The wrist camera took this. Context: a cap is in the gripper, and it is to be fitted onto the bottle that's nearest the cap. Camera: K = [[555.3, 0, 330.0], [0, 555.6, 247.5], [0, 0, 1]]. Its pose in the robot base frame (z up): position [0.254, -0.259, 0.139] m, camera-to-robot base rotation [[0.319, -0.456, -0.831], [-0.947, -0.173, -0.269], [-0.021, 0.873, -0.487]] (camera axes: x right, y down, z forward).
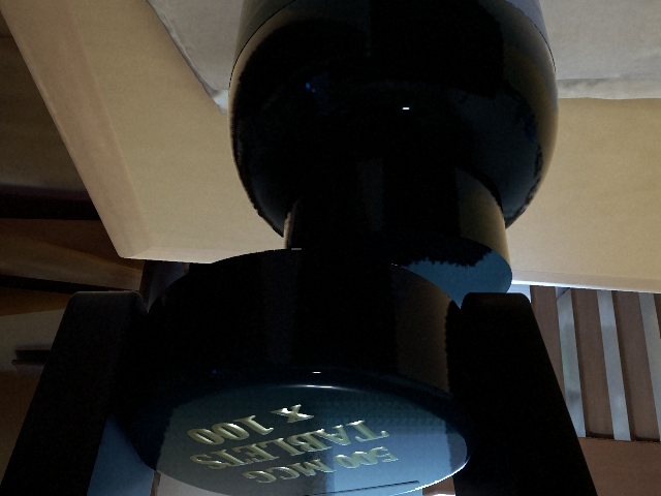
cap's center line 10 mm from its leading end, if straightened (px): (304, 425)
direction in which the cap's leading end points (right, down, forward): [0.01, -0.77, 0.64]
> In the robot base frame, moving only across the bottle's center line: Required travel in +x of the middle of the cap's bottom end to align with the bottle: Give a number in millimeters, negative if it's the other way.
+3.8
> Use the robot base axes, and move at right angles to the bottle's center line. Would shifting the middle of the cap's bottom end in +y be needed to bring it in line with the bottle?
no
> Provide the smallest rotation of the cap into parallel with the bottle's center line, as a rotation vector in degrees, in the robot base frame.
[2, -10, 0]
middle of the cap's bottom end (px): (307, 344)
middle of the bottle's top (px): (394, 288)
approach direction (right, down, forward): [0.02, -0.87, 0.49]
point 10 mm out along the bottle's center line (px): (397, 361)
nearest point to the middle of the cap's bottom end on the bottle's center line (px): (396, 346)
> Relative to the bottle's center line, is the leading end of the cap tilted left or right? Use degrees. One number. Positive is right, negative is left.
-1
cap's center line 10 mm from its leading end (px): (305, 421)
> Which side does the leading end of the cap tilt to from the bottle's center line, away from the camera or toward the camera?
away
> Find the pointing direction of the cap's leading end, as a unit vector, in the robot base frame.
[-0.17, -0.04, -0.98]
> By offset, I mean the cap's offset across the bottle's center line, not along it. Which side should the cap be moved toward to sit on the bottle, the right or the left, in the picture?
right
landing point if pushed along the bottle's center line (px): (310, 287)
